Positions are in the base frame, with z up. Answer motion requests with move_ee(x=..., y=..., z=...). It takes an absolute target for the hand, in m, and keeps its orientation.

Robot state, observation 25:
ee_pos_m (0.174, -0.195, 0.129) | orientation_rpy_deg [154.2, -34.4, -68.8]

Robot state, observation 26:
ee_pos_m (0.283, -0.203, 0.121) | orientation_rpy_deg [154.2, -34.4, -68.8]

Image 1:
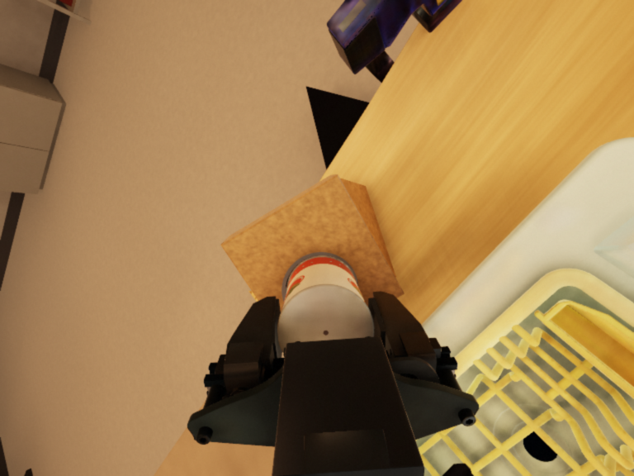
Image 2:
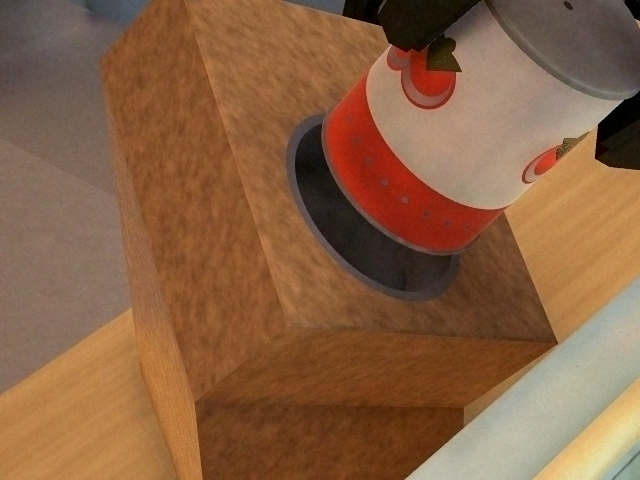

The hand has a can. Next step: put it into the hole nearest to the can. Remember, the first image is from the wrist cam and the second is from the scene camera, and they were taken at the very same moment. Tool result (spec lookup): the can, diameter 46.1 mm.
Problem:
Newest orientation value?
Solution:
[154.2, -34.4, -68.8]
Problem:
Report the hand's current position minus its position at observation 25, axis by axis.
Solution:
(0.109, -0.008, -0.008)
